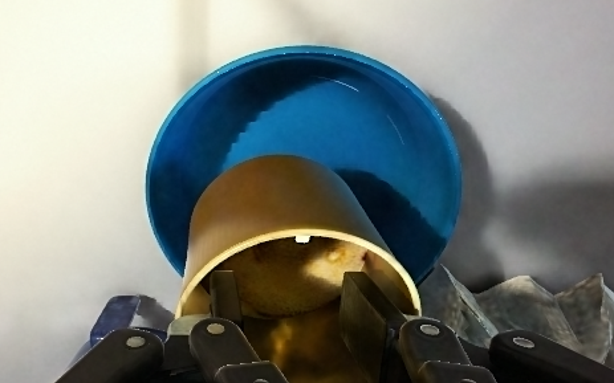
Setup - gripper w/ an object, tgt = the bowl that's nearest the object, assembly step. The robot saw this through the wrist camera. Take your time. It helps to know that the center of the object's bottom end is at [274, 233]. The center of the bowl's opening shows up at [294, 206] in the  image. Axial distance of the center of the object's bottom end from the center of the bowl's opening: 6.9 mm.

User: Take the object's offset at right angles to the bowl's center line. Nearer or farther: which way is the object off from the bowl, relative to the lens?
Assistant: Farther
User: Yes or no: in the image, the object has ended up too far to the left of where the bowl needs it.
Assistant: Yes
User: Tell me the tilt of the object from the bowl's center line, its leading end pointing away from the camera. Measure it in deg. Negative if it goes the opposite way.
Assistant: -3
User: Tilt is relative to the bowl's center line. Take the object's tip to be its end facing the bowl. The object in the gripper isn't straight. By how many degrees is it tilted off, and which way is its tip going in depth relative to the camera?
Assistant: 3°, tip toward the camera
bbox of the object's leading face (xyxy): [189, 154, 358, 299]
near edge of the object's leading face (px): [277, 153]
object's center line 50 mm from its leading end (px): [292, 323]
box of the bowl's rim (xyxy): [151, 53, 453, 323]
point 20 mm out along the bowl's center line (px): [294, 232]
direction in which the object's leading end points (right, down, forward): [0.01, -0.52, 0.85]
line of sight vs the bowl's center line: 27°
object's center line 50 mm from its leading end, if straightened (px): [267, 315]
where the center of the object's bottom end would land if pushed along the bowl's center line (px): [274, 224]
